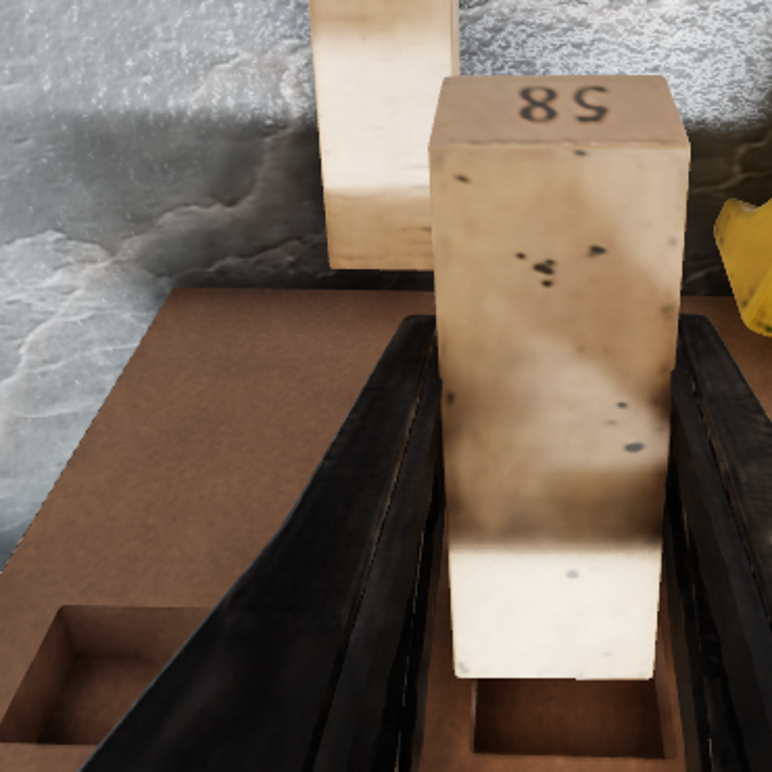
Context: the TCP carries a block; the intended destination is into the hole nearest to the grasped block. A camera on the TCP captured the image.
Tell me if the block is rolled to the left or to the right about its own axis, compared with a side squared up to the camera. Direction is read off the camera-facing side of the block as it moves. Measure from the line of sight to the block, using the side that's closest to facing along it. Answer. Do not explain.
Right
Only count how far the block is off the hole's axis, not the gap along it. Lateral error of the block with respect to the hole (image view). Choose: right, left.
Left
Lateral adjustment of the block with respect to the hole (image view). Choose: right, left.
Right
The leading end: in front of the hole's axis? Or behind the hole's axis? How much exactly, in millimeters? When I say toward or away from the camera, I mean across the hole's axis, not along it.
Behind, 1.5 mm
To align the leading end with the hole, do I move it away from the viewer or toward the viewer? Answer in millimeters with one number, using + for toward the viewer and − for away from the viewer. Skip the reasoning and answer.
1.5
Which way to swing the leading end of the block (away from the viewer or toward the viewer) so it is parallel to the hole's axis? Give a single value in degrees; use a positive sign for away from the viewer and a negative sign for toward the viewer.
0
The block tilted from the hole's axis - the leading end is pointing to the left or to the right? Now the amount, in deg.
Right, 1°
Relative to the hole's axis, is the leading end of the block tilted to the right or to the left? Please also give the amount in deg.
Right, 1°
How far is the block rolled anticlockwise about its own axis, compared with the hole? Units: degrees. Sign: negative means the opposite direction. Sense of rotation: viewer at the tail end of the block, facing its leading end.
1
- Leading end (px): [552, 617]
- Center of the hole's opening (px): [570, 681]
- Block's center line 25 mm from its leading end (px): [553, 475]
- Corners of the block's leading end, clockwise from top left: [462, 560], [638, 560], [653, 681], [454, 681]
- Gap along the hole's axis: 9.9 mm
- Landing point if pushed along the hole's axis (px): [550, 666]
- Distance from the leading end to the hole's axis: 3.1 mm
